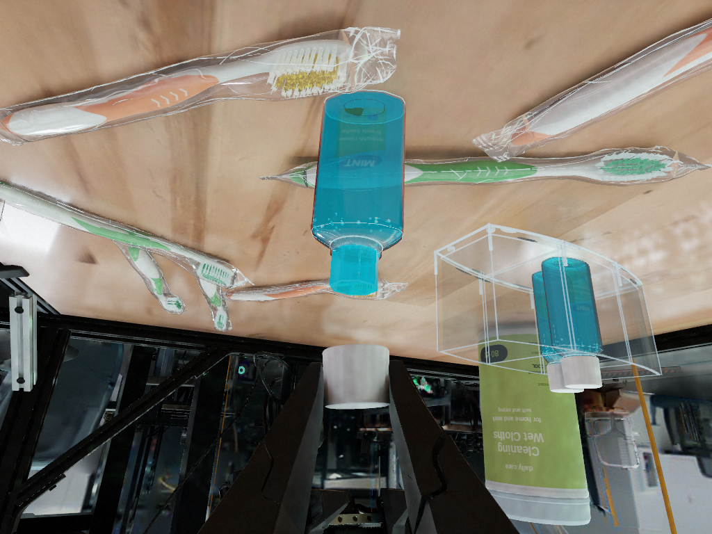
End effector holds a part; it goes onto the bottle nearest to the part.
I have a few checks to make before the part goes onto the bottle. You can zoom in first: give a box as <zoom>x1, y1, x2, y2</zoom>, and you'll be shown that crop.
<zoom>230, 220, 460, 450</zoom>
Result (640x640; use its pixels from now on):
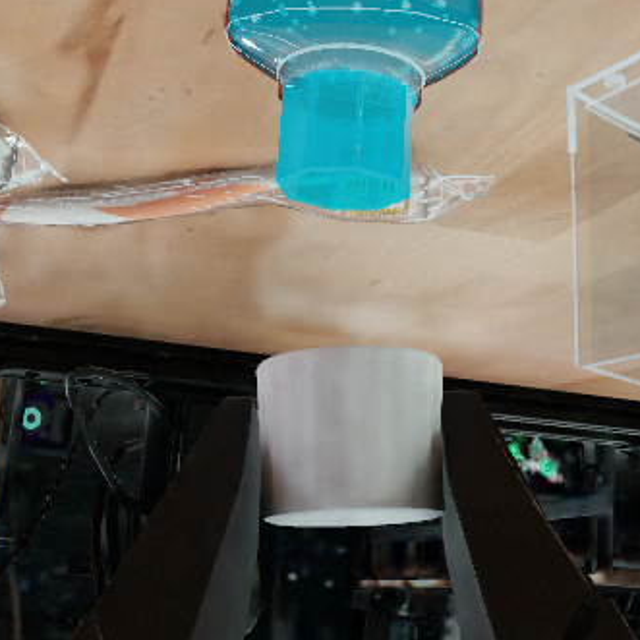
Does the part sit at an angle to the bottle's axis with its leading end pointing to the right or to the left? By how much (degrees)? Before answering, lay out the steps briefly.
Leading end at (349, 365)
10 mm back along its center line: (351, 447)
If it were straight, that would be at (344, 447)
The difference has a component of 7.4 px to the right
At about 8.23 px/mm, that's 7.4 / 8.23 = 0.9 mm
Its rear end leans asin(0.9 / 10) = 5° that way, so its leading end points to the left
Final answer: 5 deg left
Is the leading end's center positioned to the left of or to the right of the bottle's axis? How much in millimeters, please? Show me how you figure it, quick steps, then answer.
Leading end at (349, 365), bottle at (342, 189)
Gap along the axis ≈ 23.0 mm
Pushed straight on, it lands at (358, 191)
Its miss has a component of 15.8 px to the right
Scale that way ≈ 7.56 px/mm
Offset = 15.8 / 7.56 = 2.1 mm
Final answer: 2.1 mm right
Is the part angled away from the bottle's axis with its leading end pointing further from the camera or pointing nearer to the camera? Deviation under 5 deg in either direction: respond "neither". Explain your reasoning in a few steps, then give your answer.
If it were straight, the part would be seen about 79° from end-on
It's seen about 78° from end-on
Its rear end leans 79 - 78 = 1° nearer to the camera, so its leading end points further from the camera
Final answer: neither
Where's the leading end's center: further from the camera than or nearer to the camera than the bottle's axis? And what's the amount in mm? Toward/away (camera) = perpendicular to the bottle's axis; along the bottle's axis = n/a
0.4 mm further
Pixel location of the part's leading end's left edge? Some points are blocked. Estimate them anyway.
(256, 368)
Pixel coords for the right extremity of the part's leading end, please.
(441, 362)
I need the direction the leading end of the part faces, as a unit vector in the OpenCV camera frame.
[-0.04, -0.92, 0.39]
